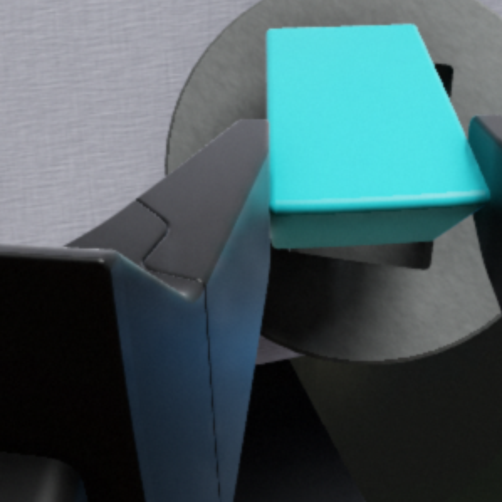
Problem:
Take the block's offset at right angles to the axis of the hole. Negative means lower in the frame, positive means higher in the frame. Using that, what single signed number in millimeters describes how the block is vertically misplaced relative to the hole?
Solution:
+0.8 mm

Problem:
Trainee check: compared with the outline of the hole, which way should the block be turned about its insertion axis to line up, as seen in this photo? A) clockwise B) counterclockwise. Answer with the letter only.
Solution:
A

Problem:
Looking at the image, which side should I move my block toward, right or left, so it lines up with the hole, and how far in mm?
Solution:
Right, 4.2 mm

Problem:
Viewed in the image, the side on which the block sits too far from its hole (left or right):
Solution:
Left

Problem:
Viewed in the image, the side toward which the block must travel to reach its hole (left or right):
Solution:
Right

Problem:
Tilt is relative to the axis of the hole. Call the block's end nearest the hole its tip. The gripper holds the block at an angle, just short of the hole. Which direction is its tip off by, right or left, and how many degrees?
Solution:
Left, 5 degrees

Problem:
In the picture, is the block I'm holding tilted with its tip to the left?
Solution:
Yes

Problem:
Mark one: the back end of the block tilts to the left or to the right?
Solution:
right
